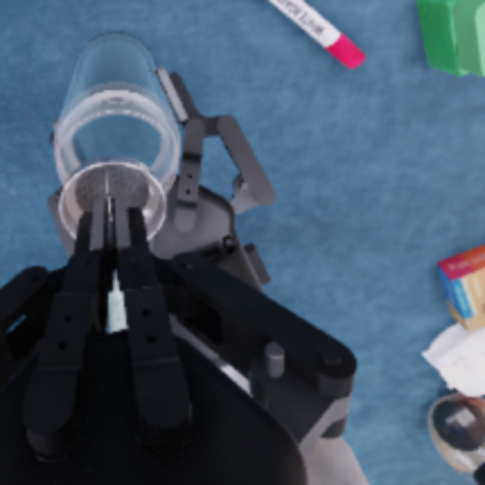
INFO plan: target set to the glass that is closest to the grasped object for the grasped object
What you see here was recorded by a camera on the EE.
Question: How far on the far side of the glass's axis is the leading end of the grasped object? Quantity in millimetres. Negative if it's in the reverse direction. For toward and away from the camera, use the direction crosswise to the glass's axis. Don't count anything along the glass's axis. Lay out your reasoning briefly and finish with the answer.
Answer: Leading end at (112, 192), glass at (117, 166)
Gap along the axis ≈ 5.6 mm
Pushed straight in, it lands at (112, 187)
Its miss has a component of 20.7 px to the far side
Scale that way ≈ 1.72 px/mm
Offset = 20.7 / 1.72 = 12.0 mm
Answer: 12.0
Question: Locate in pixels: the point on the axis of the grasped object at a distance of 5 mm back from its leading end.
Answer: (112, 198)
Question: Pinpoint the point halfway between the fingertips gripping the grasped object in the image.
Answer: (112, 224)
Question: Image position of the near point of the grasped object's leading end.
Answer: (111, 155)
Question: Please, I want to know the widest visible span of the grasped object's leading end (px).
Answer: 83 px
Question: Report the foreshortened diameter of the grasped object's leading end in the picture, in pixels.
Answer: 70 px
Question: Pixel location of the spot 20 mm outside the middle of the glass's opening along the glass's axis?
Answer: (117, 186)
